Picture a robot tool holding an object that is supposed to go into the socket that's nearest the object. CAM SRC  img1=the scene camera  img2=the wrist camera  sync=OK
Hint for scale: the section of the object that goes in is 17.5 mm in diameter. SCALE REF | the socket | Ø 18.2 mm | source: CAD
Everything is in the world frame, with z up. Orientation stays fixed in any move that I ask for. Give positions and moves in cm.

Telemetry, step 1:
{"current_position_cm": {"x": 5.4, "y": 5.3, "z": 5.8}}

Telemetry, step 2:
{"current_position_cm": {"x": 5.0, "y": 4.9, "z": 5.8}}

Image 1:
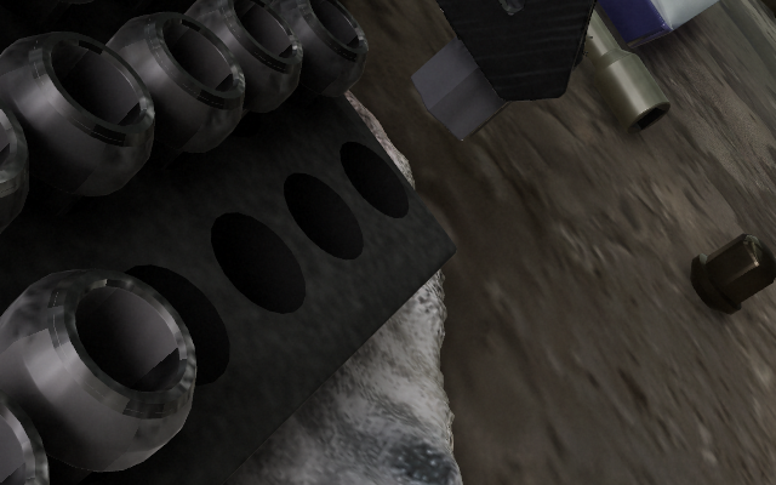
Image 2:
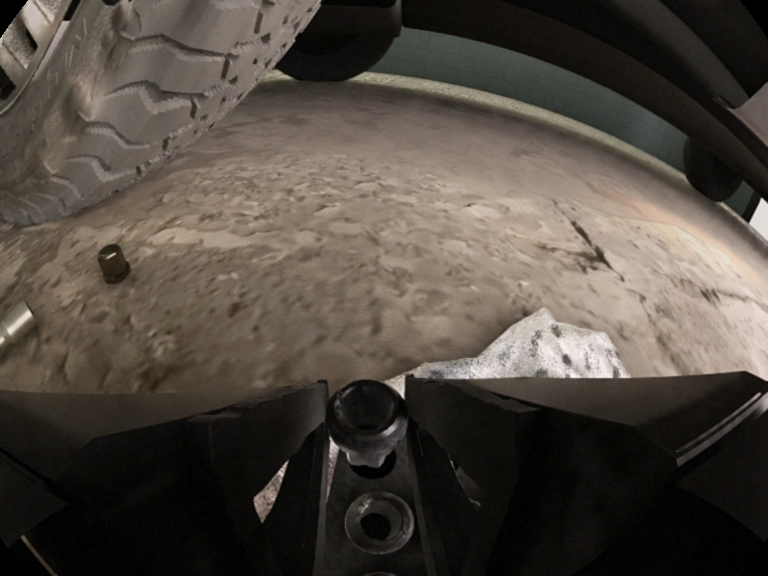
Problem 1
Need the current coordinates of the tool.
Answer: {"x": 5.0, "y": 4.9, "z": 5.8}
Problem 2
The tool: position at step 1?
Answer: {"x": 5.4, "y": 5.3, "z": 5.8}
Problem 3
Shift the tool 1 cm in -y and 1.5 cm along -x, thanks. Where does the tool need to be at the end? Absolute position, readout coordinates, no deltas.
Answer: {"x": 3.5, "y": 3.9, "z": 5.8}
